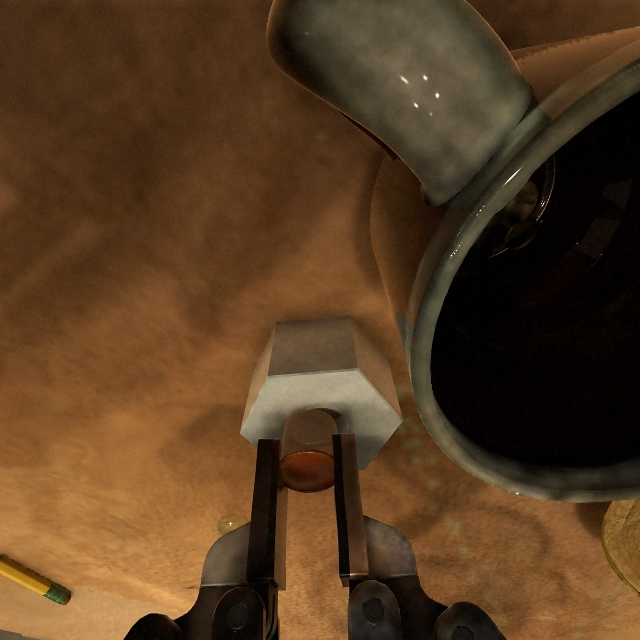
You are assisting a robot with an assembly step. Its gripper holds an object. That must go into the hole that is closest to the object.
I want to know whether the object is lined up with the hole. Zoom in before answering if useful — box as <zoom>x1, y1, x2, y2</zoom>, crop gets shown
<zoom>240, 340, 390, 490</zoom>
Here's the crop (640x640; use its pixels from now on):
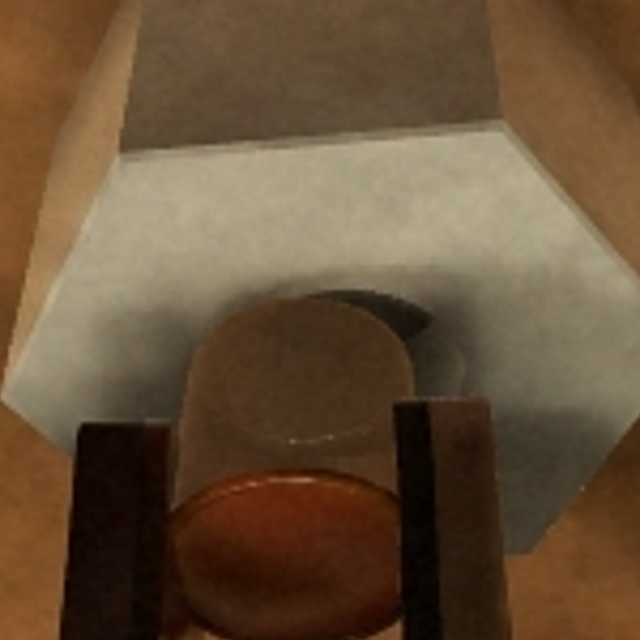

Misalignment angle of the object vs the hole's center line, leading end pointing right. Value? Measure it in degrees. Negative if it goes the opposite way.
1

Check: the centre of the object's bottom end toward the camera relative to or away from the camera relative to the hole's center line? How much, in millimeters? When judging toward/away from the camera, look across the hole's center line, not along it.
2.5 mm toward

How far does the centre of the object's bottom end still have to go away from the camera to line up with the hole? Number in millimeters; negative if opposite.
2.5

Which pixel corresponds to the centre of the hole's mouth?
[344, 376]

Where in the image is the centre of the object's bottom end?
[301, 370]

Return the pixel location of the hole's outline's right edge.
[464, 376]

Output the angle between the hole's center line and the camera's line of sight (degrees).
48

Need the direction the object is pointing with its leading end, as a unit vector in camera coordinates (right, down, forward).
[0.00, -0.54, 0.84]

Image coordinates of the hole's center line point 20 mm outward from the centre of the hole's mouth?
[346, 586]

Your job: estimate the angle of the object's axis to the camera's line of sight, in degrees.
48

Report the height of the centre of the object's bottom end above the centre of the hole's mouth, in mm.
1.6

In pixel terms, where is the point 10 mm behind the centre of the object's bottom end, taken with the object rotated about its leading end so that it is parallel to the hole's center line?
[299, 469]

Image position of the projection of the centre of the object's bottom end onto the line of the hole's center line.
[344, 391]

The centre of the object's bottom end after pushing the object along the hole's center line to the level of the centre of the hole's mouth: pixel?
[301, 355]
